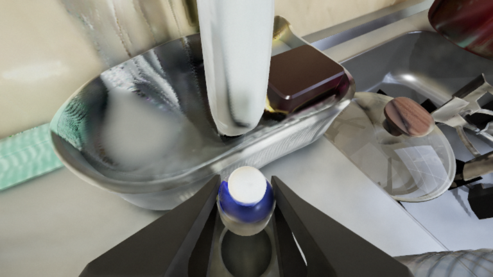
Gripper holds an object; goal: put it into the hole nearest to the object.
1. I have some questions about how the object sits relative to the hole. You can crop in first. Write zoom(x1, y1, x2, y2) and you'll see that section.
zoom(160, 87, 350, 277)
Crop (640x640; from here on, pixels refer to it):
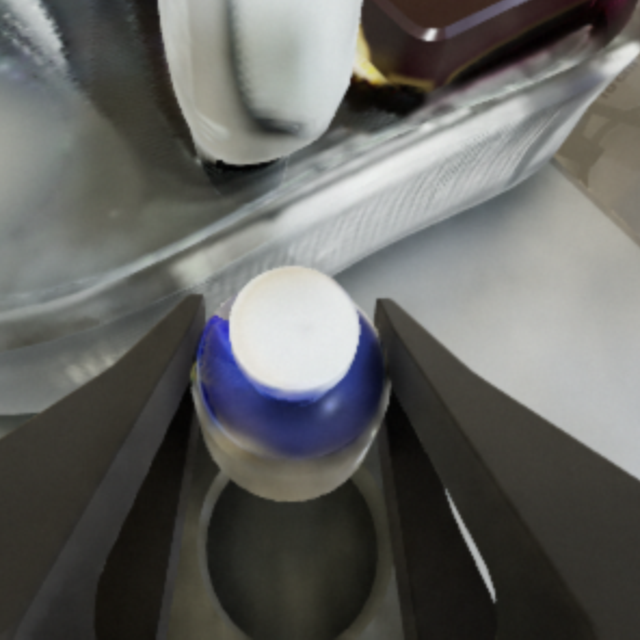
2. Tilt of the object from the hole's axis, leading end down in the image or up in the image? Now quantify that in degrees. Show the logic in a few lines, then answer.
Leading end at [288, 402]
30 mm back along its center line: [296, 333]
If it were straight, that would be at [294, 349]
The difference has a component of 16.1 px up in the image
At about 6.84 px/mm, that's 16.1 / 6.84 = 2.4 mm
Its upper end leans asin(2.4 / 30) = 5° that way, so its leading end points down in the image
Final answer: 5 deg down
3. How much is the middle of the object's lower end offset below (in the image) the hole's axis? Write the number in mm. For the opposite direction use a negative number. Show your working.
Leading end at [288, 402], hole at [295, 535]
Gap along the axis ≈ 19.6 mm
Pushed straight in, it lands at [285, 426]
Its miss has a component of 109.1 px up in the image
Scale that way ≈ 5.53 px/mm
Offset = 109.1 / 5.53 = 19.7 mm
Final answer: -19.7
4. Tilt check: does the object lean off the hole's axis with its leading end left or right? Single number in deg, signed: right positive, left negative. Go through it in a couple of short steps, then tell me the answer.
Leading end at [288, 402]
30 mm back along its center line: [296, 333]
If it were straight, that would be at [294, 349]
The difference has a component of 2.6 px right
At about 6.97 px/mm, that's 2.6 / 6.97 = 0.4 mm
Its upper end leans asin(0.4 / 30) = 1° that way, so its leading end points left
Final answer: -1
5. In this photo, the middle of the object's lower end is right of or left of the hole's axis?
left
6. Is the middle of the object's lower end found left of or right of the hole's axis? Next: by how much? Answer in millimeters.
2.1 mm left
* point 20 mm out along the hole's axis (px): [300, 526]
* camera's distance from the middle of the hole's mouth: 13.6 cm
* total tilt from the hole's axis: 5 deg
